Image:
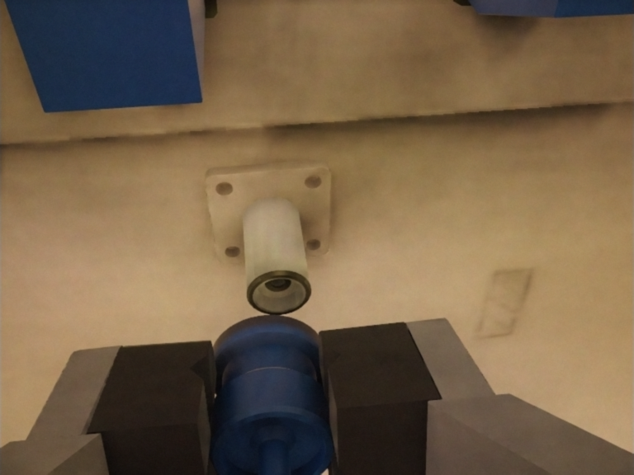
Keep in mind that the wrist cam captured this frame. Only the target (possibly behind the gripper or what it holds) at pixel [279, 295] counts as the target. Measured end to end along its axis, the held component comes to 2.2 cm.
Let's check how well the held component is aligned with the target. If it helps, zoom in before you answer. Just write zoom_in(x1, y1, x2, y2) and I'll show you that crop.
zoom_in(100, 115, 460, 475)
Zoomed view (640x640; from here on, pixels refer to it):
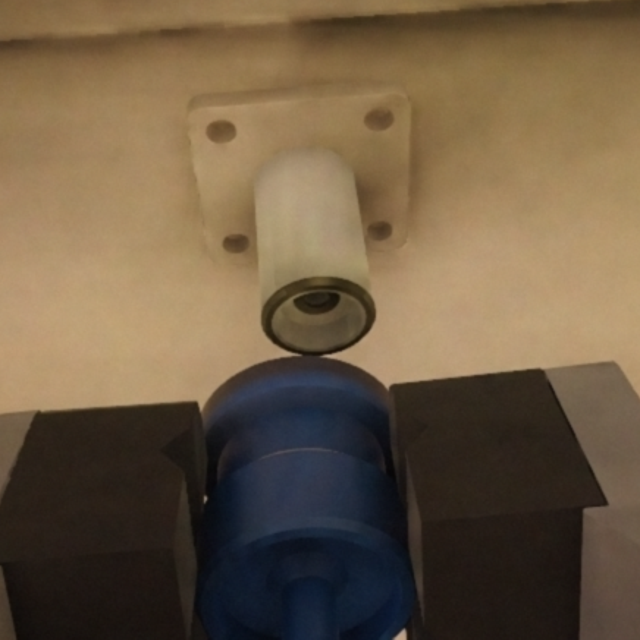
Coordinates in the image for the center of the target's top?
(319, 321)
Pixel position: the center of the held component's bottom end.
(299, 431)
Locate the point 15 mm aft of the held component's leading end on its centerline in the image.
(308, 605)
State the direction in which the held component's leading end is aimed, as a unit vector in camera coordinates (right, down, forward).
[-0.10, -0.51, 0.85]
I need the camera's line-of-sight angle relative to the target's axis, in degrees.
49 degrees
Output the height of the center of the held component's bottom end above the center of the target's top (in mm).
6.7 mm
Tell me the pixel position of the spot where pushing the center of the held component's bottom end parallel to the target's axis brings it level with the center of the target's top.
(293, 358)
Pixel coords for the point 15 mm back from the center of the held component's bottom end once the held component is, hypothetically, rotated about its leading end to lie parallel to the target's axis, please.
(316, 636)
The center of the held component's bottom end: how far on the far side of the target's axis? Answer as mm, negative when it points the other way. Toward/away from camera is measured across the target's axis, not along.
3.8
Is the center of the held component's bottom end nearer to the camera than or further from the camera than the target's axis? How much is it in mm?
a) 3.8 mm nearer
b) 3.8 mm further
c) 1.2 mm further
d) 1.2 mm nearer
b
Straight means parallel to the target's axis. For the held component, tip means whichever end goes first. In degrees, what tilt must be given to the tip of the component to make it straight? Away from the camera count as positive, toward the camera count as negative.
-13°
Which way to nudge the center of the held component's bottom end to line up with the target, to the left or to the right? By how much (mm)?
Right, 2.1 mm
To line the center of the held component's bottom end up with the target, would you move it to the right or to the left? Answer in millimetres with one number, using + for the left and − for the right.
-2.1
